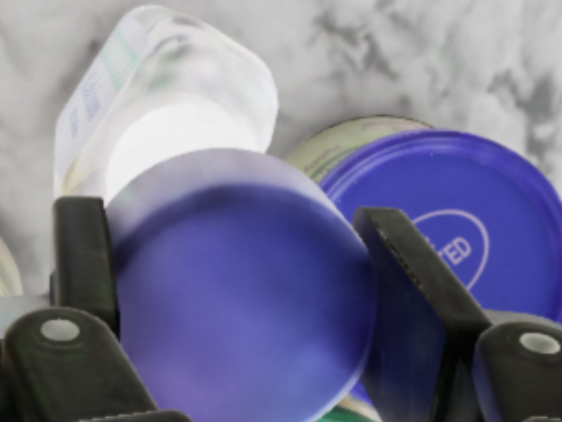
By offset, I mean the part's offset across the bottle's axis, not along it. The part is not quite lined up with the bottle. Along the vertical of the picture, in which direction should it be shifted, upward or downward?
Downward
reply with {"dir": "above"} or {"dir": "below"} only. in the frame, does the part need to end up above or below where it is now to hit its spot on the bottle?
{"dir": "below"}
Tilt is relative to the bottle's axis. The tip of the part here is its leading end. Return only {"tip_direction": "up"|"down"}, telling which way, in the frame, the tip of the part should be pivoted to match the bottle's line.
{"tip_direction": "down"}
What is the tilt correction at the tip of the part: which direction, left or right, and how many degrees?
Right, 2°
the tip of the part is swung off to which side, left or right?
left
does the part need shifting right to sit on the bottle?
yes
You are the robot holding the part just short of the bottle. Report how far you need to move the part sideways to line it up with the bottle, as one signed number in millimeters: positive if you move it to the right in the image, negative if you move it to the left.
+6.8 mm
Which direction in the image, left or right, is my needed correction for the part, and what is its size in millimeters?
Right, 6.8 mm
